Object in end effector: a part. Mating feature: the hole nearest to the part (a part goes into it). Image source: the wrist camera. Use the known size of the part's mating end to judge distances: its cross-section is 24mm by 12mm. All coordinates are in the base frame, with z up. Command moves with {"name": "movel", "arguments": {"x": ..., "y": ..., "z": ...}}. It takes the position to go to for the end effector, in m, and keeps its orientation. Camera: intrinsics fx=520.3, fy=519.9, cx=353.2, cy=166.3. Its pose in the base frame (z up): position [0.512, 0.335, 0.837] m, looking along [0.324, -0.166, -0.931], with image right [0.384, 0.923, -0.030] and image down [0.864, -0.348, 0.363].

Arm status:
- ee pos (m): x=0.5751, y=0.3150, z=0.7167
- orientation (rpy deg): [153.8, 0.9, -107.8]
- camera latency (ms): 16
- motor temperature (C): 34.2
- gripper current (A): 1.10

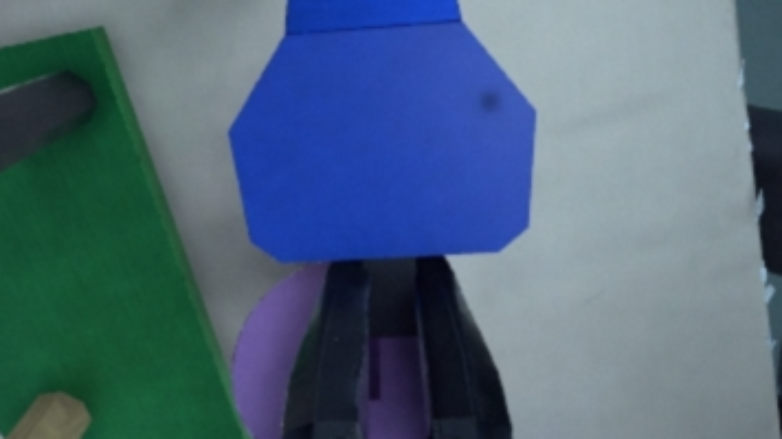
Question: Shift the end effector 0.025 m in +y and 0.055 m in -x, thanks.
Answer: {"name": "movel", "arguments": {"x": 0.5201, "y": 0.3400, "z": 0.7167}}
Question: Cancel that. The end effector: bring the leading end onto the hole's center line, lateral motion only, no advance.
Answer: {"name": "movel", "arguments": {"x": 0.5741, "y": 0.3028, "z": 0.7241}}
